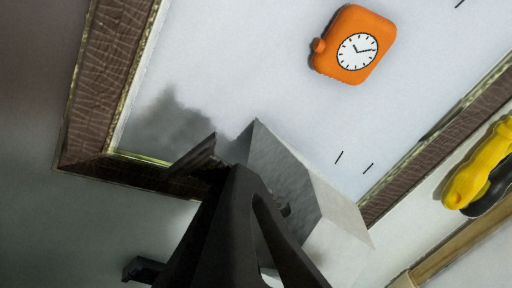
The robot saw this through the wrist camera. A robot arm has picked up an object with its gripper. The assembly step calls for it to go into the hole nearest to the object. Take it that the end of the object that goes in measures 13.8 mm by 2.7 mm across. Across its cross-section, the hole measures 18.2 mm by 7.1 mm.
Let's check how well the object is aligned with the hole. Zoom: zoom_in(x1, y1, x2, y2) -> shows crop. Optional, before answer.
zoom_in(160, 120, 320, 280)
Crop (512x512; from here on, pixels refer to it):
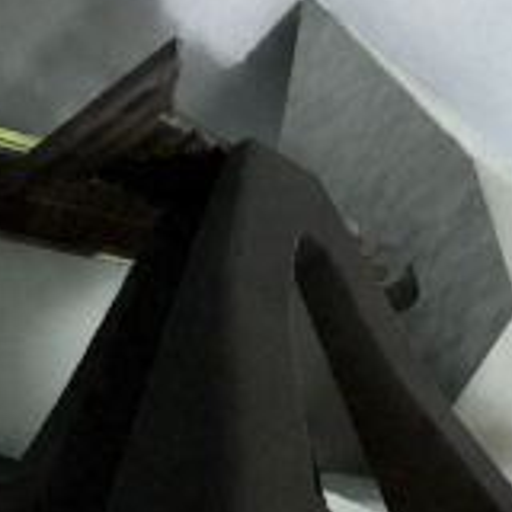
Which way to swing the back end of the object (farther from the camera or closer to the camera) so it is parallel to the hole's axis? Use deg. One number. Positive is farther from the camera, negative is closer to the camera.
1
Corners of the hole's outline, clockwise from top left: (322, 320), (412, 261), (421, 300), (328, 358)
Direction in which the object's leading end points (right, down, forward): [0.67, 0.46, 0.58]
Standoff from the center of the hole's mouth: 3 mm
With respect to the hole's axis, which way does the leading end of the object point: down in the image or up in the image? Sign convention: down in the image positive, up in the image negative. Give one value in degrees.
-1
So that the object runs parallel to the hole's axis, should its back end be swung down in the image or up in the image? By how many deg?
Up, 1°
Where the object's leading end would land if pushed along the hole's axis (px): (384, 284)
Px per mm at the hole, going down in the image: 6.8
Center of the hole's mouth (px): (370, 310)
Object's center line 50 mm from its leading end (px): (112, 133)
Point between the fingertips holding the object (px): (239, 192)
